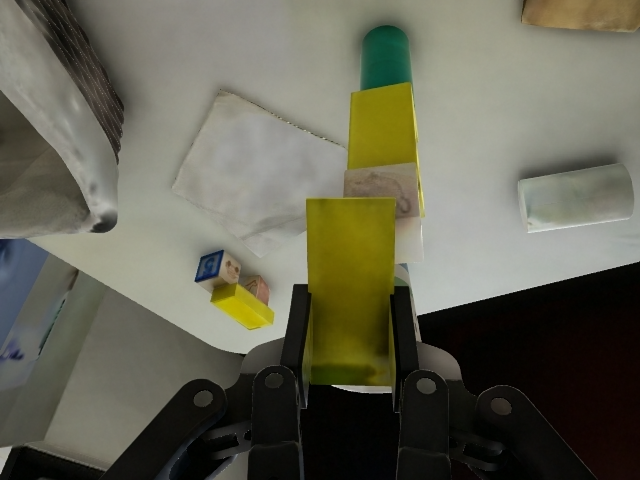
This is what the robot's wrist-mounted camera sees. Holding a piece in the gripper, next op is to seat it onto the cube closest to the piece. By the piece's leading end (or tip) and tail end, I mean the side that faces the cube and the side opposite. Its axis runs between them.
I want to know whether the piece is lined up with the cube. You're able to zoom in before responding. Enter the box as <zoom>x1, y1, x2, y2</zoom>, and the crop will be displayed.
<zoom>190, 130, 470, 410</zoom>
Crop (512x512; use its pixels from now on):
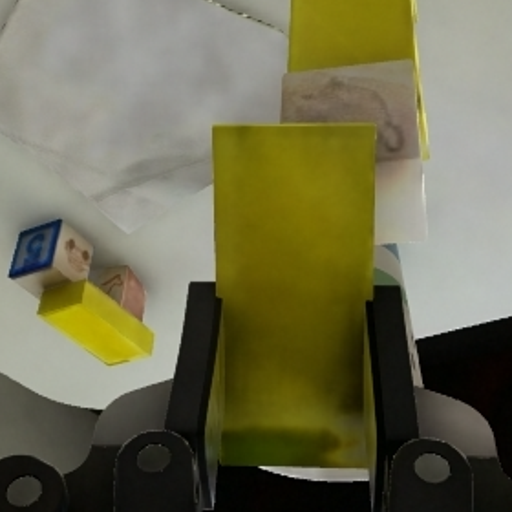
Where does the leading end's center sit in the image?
[295, 251]
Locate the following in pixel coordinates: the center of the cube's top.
[355, 208]
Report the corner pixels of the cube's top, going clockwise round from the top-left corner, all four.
[274, 170], [421, 156], [430, 242], [299, 252]
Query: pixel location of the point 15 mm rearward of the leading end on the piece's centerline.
[294, 304]
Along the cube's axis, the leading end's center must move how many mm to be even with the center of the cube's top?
12.7 mm
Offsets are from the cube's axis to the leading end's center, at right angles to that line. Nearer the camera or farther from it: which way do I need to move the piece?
Farther from it.
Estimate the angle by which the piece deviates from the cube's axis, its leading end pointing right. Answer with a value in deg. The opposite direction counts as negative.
-1
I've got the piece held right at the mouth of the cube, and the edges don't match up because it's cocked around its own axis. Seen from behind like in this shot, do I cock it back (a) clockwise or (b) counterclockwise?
b
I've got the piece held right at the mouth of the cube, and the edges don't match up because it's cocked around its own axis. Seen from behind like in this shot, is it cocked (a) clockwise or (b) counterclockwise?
a
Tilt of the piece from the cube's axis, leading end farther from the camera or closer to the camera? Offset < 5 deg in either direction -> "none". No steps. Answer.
Farther
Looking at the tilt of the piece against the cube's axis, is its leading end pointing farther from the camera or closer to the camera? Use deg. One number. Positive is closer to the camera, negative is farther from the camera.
-14
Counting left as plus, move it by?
-12.2 mm
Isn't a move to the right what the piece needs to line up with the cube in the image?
Yes
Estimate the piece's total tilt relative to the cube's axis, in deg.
14
